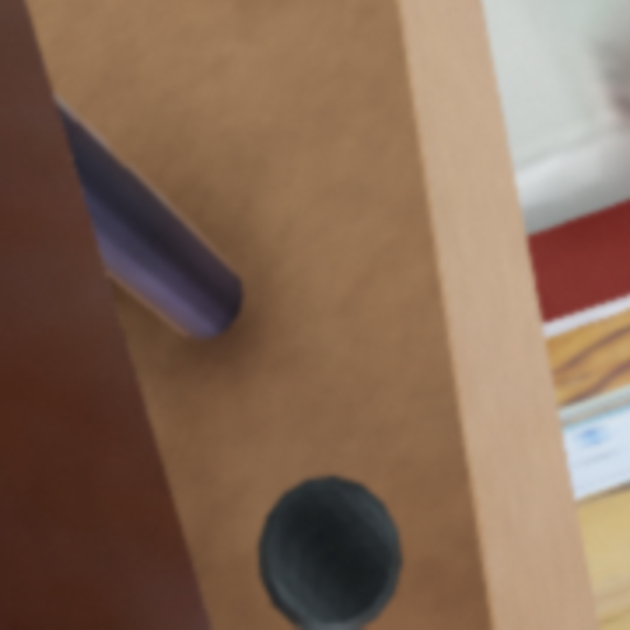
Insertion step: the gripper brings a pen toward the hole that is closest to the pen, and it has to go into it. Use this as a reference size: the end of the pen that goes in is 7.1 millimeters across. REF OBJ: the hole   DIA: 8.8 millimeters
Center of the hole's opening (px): (328, 554)
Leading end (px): (209, 301)
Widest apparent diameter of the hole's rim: 138 px
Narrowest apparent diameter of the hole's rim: 122 px
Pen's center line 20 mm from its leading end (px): (98, 202)
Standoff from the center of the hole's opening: 1 mm
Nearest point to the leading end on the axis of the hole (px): (326, 551)
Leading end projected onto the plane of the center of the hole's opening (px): (212, 304)
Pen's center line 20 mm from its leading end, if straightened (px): (111, 188)
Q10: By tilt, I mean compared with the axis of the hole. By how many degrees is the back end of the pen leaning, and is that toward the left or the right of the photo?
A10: 3°, toward the left.
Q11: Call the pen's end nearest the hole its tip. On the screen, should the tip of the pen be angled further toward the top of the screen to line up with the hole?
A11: No
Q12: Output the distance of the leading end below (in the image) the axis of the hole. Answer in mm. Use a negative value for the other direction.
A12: -19
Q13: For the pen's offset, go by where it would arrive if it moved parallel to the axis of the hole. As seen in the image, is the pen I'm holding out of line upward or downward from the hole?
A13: upward
